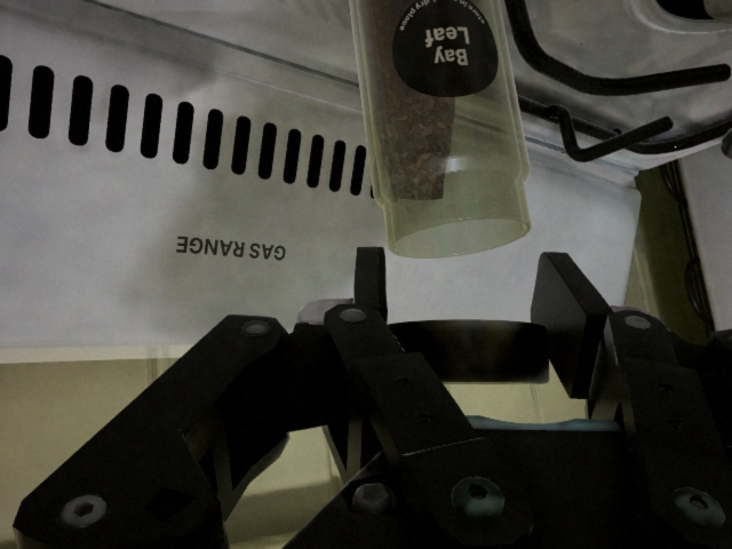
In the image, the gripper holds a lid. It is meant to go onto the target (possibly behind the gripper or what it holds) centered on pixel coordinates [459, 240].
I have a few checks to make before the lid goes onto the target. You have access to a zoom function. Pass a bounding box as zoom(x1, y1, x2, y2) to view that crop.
zoom(300, 120, 600, 420)
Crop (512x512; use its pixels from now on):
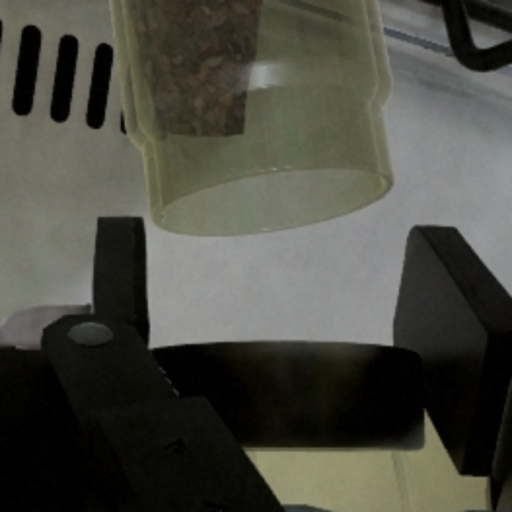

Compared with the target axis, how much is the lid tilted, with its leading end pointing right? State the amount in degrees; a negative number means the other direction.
7

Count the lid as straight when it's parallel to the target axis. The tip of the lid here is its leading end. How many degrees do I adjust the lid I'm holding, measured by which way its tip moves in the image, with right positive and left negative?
-7°
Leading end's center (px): (273, 355)
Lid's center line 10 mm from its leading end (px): (274, 422)
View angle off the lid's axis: 84 degrees
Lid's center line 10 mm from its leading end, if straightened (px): (282, 421)
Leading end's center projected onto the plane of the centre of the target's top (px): (251, 209)
